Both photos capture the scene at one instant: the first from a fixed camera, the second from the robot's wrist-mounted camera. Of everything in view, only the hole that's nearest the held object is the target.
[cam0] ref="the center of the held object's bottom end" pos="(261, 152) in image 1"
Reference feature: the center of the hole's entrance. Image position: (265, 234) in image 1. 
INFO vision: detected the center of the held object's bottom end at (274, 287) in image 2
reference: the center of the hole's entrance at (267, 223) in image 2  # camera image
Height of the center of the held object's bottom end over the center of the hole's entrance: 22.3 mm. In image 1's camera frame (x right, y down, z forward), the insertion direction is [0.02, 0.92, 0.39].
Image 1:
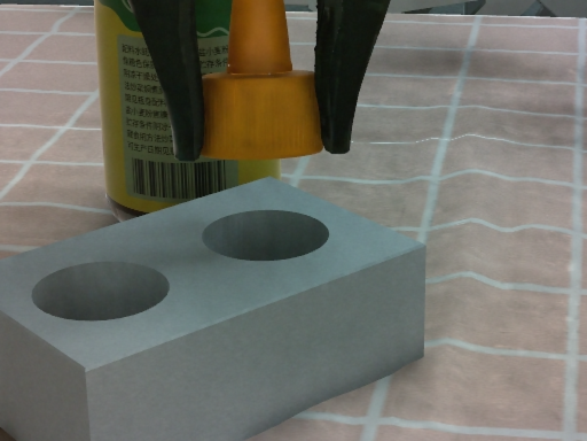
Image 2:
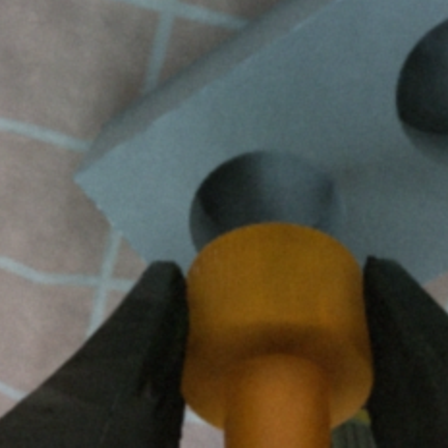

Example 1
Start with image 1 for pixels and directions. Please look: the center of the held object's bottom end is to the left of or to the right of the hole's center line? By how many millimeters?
left, 1 mm

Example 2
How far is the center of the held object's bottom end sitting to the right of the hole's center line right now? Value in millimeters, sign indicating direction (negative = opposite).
-1

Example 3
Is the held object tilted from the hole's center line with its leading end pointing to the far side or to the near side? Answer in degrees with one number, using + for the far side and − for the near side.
-14

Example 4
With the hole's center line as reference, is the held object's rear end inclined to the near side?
no

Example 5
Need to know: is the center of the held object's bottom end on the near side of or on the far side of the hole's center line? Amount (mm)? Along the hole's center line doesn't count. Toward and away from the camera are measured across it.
far side, 1 mm
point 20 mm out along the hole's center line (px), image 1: (263, 161)
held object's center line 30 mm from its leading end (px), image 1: (257, 31)
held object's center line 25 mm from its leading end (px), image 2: (278, 421)
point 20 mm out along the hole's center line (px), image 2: (270, 277)
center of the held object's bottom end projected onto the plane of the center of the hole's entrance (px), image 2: (270, 225)
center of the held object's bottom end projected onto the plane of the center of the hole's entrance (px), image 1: (263, 233)
